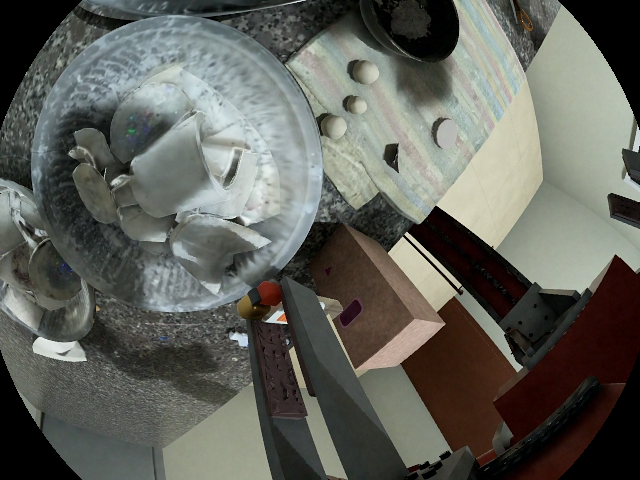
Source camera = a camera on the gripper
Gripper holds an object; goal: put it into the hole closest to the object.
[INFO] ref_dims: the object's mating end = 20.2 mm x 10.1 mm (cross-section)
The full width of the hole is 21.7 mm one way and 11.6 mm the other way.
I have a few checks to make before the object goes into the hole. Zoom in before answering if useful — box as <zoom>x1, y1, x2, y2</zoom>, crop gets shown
<zoom>210, 230, 420, 440</zoom>
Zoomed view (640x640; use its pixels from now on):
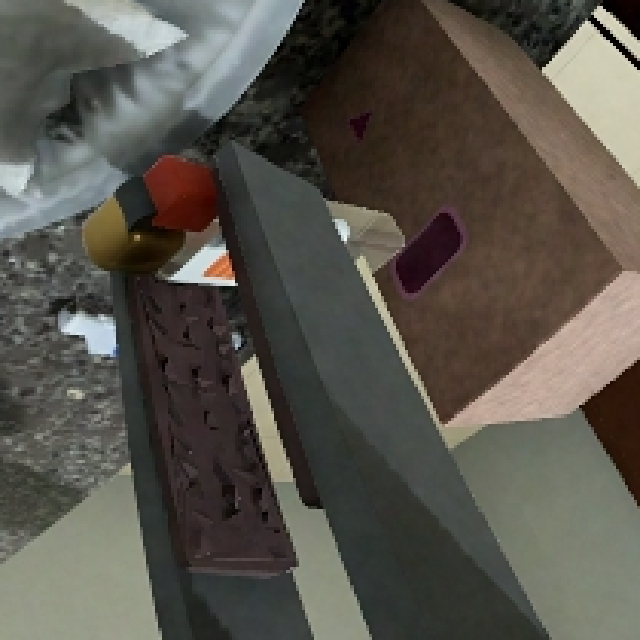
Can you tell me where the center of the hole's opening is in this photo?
[427, 253]
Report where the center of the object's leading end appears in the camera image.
[370, 253]
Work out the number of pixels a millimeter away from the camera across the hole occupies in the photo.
3.0
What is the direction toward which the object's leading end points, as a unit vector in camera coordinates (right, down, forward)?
[0.54, 0.32, 0.78]
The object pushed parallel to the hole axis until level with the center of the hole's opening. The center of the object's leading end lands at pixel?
[426, 264]
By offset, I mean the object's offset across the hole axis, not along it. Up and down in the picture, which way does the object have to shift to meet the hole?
Up
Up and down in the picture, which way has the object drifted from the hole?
Down
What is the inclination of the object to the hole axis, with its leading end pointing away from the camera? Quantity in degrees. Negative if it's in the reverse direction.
+18
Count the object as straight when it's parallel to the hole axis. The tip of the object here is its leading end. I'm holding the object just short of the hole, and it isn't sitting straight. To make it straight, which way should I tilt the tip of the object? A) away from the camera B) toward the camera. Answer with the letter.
B
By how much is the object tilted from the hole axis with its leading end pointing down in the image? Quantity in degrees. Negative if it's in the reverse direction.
-2
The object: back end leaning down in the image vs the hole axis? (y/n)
Yes
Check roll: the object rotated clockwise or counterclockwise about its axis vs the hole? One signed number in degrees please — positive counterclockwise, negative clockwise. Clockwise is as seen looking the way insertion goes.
0
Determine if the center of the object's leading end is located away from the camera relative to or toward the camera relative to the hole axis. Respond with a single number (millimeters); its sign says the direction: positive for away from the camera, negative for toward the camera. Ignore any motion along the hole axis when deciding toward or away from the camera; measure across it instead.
0
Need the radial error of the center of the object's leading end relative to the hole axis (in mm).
3
